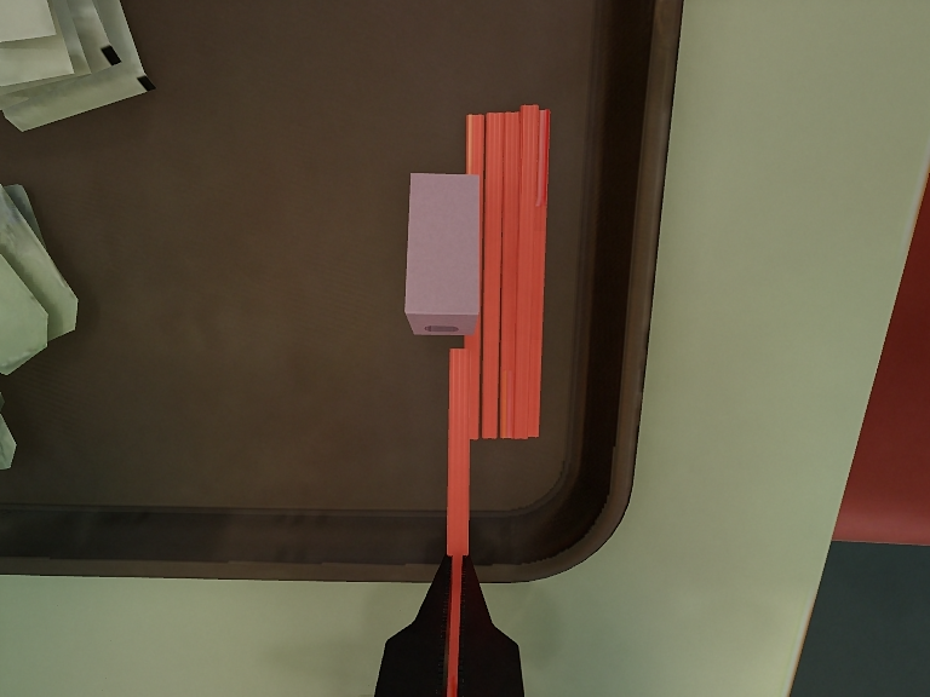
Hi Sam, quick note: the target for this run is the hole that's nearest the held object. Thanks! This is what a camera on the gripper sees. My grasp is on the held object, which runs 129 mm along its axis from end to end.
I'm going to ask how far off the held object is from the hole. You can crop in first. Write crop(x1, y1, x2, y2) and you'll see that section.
crop(400, 300, 540, 440)
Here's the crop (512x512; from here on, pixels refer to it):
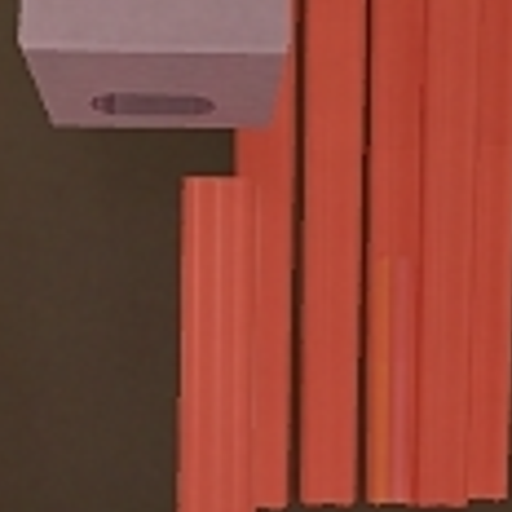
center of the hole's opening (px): (152, 105)
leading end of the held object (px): (220, 179)
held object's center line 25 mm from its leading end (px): (217, 464)
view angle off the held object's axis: 82.9°
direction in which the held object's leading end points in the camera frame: [0.01, -0.99, 0.13]
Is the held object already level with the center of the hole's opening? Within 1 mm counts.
no
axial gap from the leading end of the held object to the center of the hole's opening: 5.0 mm
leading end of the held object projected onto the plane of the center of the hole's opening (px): (221, 125)
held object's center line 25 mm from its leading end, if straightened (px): (217, 465)
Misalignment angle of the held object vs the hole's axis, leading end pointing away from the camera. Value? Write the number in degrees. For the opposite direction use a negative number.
-4.7
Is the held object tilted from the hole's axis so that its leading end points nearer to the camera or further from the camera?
nearer
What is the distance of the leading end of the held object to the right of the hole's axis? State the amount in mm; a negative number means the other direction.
+6.0
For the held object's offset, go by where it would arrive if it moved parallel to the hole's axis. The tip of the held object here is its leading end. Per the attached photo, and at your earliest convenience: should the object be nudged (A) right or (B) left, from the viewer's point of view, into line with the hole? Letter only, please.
B
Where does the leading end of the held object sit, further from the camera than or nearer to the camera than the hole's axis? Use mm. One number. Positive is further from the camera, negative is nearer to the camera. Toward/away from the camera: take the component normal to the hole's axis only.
+6.6
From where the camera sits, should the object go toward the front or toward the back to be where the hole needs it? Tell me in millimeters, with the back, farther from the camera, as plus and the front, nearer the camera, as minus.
-6.6 mm
